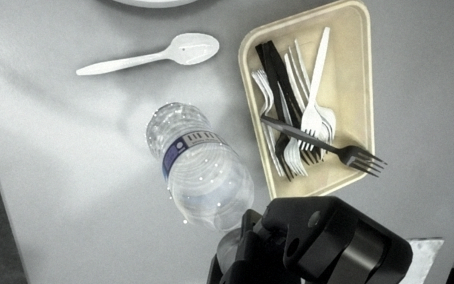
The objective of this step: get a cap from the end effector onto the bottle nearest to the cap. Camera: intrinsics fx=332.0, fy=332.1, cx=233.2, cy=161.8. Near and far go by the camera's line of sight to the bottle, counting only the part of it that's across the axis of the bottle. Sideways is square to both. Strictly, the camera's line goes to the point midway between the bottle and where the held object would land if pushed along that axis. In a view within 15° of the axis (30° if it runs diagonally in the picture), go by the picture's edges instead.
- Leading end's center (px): (241, 247)
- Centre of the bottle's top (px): (236, 225)
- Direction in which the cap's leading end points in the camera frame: [-0.23, -0.41, 0.88]
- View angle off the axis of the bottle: 41 degrees
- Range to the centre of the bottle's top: 21.3 cm
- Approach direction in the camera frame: [-0.34, -0.40, 0.85]
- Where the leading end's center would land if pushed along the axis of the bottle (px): (228, 225)
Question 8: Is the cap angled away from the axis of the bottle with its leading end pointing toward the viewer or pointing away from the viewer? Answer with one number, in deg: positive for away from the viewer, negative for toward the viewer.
3
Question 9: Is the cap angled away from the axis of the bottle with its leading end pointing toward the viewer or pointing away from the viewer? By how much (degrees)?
3 degrees away
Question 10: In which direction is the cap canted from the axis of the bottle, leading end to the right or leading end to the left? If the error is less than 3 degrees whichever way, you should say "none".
Right
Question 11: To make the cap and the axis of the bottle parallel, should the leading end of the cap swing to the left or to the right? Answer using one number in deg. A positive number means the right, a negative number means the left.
-6
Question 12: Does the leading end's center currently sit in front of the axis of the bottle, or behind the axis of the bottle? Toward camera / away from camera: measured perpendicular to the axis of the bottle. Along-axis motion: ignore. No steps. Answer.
In front
